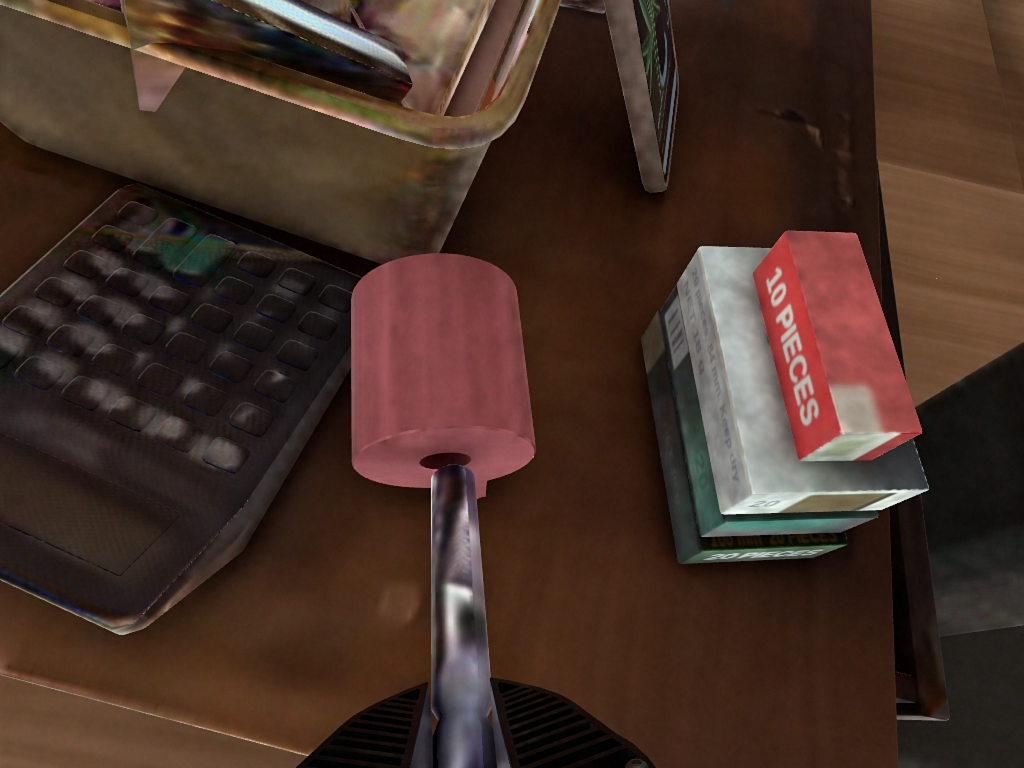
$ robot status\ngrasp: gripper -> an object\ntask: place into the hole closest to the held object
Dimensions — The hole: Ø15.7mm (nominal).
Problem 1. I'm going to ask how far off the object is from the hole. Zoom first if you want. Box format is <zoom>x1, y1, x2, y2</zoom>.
<zoom>310, 420, 560, 670</zoom>
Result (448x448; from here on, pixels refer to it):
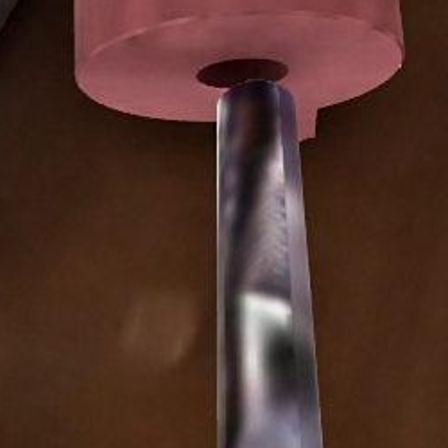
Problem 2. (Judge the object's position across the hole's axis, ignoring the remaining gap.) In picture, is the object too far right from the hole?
Yes
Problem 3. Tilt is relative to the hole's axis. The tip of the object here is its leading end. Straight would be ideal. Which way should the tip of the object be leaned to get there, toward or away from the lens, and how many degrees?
Toward the lens, 21°
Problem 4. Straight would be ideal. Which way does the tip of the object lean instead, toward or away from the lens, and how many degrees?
Away from the lens, 21°
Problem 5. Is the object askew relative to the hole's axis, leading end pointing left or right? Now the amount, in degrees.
right, 1°
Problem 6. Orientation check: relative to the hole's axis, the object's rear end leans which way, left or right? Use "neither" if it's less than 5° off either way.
neither
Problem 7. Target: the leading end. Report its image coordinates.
x=255, y=94
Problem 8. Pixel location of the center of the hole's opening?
x=242, y=73
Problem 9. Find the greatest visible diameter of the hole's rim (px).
93 px
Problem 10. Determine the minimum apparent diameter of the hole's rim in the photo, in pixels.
30 px
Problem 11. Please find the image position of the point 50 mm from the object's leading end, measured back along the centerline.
x=267, y=379
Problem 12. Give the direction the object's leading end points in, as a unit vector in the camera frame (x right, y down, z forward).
[-0.09, -0.69, 0.71]
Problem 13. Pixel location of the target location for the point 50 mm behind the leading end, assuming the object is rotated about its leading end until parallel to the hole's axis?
x=277, y=413
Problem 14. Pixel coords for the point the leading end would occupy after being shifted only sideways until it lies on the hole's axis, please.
x=244, y=98
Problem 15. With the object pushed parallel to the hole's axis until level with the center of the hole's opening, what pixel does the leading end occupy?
x=254, y=69
